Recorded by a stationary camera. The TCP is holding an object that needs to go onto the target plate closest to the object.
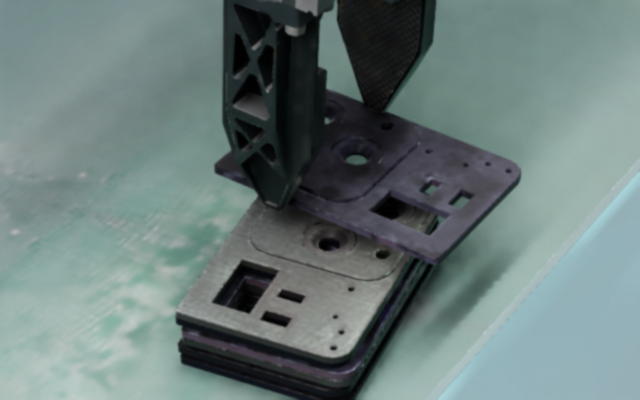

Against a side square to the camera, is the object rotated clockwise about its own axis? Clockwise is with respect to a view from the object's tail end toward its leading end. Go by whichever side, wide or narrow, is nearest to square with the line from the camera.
Yes
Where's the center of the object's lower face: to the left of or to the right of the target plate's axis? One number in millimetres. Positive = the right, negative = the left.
7.5
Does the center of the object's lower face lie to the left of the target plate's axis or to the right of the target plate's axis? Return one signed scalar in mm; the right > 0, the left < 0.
7.5
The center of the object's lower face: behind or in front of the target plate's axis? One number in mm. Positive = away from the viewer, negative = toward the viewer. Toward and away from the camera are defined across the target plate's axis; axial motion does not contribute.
12.6
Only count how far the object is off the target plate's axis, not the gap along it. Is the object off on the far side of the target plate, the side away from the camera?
Yes
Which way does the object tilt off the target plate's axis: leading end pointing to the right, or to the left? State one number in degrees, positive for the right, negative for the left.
-1
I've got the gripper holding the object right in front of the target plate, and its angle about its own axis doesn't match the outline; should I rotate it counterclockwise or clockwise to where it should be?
Rotate it 10° counterclockwise.
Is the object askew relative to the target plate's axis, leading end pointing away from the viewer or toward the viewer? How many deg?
1° toward
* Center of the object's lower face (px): [370, 172]
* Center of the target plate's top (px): [343, 219]
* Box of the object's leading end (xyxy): [212, 87, 528, 266]
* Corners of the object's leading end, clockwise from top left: [212, 171], [310, 87], [528, 173], [437, 266]
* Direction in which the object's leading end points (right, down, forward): [-0.01, 0.79, 0.62]
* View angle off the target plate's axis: 50°
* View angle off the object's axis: 53°
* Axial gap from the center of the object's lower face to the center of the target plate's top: 7.1 mm
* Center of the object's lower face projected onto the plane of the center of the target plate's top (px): [370, 192]
